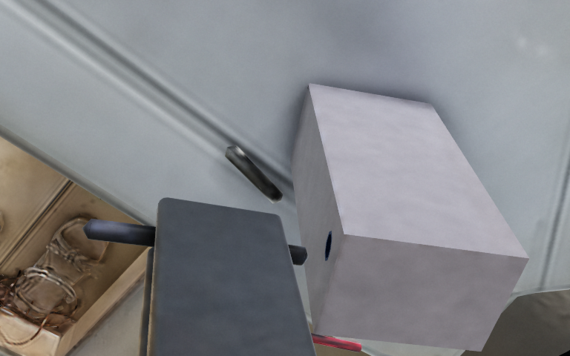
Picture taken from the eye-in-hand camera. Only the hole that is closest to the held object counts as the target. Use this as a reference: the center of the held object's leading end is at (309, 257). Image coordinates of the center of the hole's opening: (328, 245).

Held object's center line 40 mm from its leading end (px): (125, 233)
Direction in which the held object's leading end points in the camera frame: [0.95, 0.16, 0.27]
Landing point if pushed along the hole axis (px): (334, 260)
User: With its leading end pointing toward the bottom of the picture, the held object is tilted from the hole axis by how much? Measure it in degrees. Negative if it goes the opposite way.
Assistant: 0
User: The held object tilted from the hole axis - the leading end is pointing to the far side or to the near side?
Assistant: Far side
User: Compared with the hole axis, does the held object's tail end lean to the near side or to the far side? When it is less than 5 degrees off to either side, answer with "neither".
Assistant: Near side
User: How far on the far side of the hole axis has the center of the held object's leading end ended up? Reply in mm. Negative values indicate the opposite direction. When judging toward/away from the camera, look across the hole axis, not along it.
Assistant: -7.4
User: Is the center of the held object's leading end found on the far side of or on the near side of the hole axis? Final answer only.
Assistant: Near side
